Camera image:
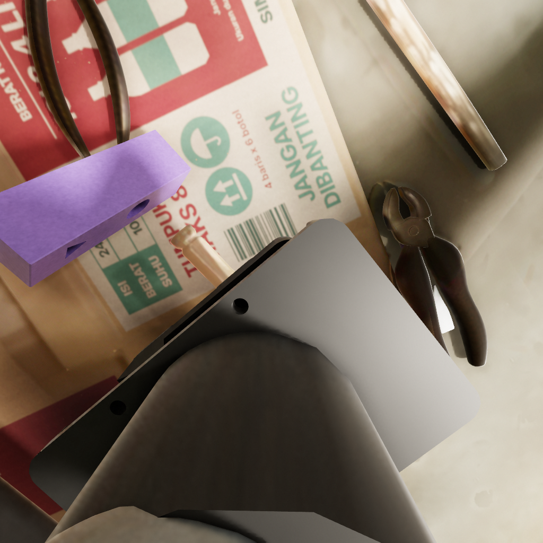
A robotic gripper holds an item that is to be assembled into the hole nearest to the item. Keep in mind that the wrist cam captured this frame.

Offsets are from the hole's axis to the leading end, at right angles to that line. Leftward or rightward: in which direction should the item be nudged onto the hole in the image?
Leftward
